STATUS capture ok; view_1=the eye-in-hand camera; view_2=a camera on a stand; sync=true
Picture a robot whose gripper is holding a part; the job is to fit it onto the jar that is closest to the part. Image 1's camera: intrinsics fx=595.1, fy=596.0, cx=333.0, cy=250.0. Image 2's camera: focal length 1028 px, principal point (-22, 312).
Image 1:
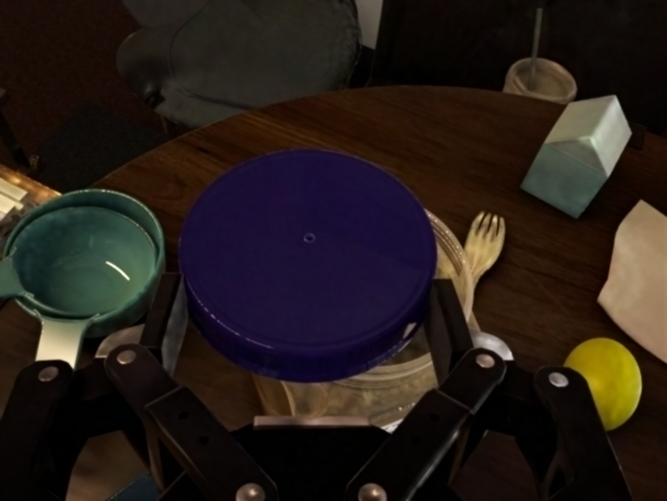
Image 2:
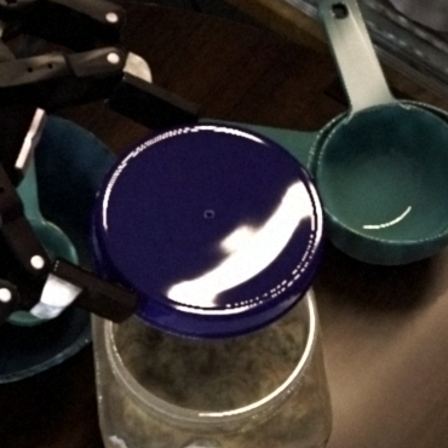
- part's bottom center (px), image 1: (308, 265)
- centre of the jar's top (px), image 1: (370, 272)
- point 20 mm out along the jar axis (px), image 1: (377, 248)
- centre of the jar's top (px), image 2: (208, 318)
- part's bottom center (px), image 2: (204, 235)
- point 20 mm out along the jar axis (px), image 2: (209, 297)
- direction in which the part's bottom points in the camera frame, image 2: [0.09, 0.42, 0.90]
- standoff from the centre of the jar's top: 21.1 mm
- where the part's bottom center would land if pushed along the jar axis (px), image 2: (203, 259)
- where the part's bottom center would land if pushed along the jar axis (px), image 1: (306, 291)

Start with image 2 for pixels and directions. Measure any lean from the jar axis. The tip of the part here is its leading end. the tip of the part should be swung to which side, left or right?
right

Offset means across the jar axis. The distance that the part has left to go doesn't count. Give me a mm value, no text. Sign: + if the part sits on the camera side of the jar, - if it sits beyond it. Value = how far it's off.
-27.9

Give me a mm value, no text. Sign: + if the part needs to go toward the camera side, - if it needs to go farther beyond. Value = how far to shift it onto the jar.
27.9
